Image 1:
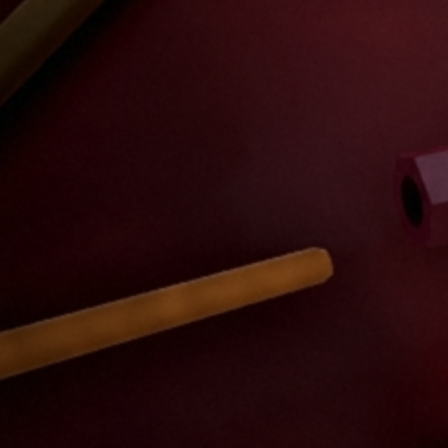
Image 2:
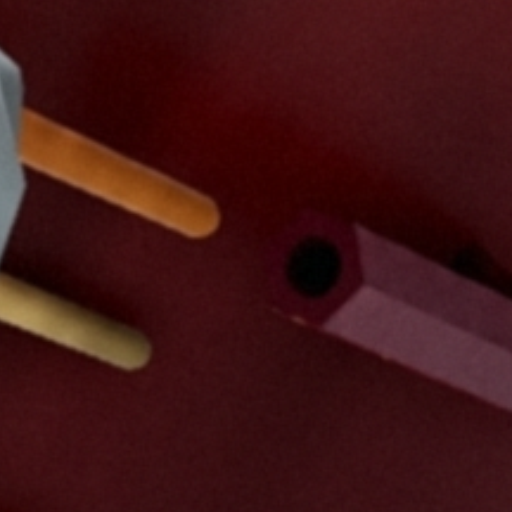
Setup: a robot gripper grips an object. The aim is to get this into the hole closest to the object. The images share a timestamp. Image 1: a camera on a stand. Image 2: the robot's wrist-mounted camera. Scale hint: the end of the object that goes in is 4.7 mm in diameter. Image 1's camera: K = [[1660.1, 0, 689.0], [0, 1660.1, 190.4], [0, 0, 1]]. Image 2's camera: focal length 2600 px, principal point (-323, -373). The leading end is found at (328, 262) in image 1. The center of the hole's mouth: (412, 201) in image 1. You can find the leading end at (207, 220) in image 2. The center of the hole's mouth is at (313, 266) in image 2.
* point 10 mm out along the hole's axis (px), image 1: (332, 217)
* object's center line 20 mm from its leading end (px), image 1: (160, 310)
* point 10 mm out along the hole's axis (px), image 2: (259, 242)
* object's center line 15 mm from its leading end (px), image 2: (112, 176)
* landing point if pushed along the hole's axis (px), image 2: (262, 245)
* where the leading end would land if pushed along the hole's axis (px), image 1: (408, 244)

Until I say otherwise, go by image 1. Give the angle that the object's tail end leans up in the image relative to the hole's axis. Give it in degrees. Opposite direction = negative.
-3

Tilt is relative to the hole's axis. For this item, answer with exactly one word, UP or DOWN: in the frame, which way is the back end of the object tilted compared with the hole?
DOWN

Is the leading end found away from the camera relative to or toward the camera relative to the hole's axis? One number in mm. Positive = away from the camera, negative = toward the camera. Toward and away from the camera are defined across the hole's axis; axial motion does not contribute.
+4.3

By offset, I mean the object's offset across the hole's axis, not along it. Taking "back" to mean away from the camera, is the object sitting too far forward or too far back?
too far back

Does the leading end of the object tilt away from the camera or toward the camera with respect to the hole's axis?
toward
